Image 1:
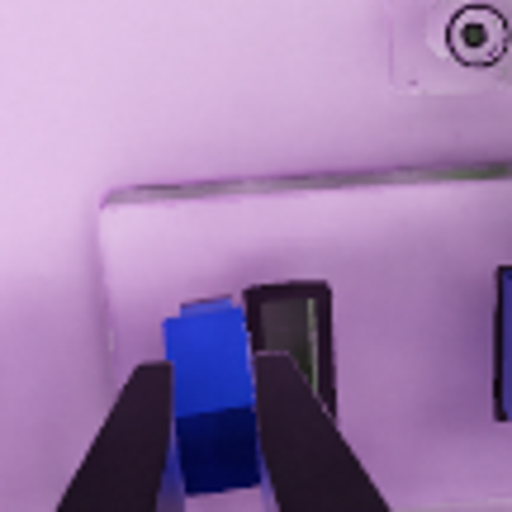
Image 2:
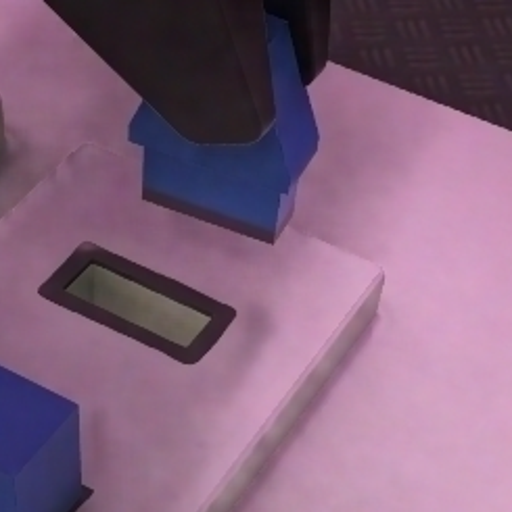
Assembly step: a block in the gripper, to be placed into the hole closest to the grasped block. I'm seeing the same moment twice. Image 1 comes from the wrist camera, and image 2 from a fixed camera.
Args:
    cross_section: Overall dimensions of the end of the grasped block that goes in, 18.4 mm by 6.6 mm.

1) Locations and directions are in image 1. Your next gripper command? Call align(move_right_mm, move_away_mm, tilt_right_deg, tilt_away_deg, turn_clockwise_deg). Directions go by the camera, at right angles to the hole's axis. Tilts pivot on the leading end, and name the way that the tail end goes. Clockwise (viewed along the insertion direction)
align(9.8, 5.6, 0, 0, 6)

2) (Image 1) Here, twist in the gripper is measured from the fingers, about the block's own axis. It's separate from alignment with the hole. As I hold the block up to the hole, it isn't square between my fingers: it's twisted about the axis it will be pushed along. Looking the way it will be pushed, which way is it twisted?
Counterclockwise

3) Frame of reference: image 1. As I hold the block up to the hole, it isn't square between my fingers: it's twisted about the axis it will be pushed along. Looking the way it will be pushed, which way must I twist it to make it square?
Clockwise
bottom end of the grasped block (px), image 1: [218, 364]
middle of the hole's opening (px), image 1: [291, 365]
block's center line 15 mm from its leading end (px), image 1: [218, 411]
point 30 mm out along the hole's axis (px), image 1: [309, 458]
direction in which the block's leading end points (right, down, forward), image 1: [-0.02, -0.35, 0.94]
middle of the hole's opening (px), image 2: [137, 301]
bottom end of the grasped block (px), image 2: [217, 207]
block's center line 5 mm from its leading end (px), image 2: [220, 175]
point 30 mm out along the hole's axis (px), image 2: [144, 110]
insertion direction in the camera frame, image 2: [-0.05, 0.60, 0.80]
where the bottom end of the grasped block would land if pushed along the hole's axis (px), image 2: [210, 273]
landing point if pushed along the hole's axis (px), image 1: [217, 335]

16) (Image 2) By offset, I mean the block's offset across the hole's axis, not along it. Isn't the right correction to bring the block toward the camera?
Yes

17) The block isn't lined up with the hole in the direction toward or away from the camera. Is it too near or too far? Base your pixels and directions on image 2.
Too far
